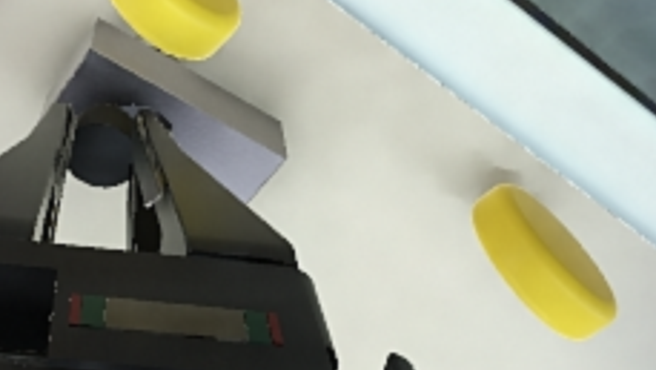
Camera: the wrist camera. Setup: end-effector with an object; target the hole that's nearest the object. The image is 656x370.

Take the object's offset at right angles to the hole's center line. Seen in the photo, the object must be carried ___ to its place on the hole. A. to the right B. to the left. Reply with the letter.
A

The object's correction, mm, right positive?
9.6 mm

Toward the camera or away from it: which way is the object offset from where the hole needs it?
Toward

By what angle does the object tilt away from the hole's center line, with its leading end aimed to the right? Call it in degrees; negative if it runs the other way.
1
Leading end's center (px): [106, 127]
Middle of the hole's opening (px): [137, 134]
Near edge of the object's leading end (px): [110, 102]
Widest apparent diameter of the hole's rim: 71 px
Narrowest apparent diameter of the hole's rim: 57 px
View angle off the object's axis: 41°
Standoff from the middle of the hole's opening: 2.8 mm
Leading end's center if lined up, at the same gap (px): [136, 140]
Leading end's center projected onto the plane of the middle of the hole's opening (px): [107, 121]
